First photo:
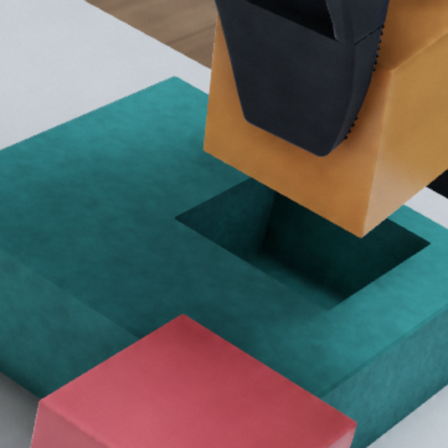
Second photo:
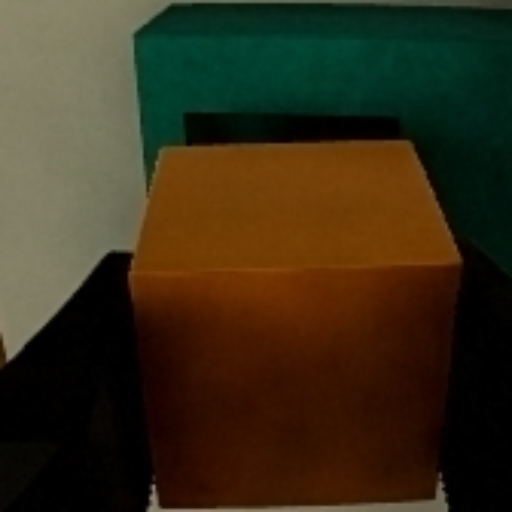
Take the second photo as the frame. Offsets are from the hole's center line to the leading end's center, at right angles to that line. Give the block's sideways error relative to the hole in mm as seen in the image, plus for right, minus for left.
+1.3 mm

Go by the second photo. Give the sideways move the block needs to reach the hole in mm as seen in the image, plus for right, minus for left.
-1.3 mm

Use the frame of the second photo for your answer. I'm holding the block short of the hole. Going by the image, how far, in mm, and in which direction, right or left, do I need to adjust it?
1.3 mm, left

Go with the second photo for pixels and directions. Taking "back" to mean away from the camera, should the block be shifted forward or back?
back

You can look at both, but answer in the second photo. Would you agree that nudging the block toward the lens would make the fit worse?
Yes

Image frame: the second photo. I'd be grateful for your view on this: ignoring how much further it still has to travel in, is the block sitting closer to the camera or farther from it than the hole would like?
closer

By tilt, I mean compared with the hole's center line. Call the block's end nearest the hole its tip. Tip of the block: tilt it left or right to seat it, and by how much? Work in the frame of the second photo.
Right by 9°

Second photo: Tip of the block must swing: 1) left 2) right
2
